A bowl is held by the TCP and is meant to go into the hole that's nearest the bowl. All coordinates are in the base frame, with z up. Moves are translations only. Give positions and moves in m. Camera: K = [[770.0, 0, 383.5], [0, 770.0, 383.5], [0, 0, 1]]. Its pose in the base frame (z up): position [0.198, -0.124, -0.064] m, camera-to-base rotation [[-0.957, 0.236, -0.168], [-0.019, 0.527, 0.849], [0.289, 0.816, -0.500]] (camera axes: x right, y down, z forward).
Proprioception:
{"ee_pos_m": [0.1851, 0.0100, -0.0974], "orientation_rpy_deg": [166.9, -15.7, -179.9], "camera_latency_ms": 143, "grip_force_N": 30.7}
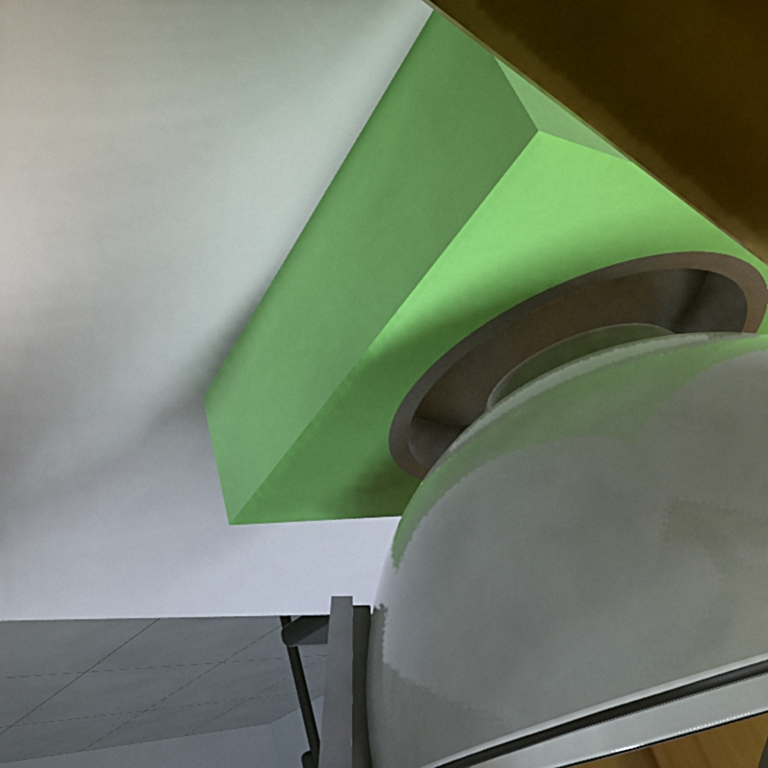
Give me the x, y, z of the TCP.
[0.1851, 0.0100, -0.0974]

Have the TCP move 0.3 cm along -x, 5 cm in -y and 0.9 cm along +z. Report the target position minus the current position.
[-0.0030, -0.0500, 0.0090]
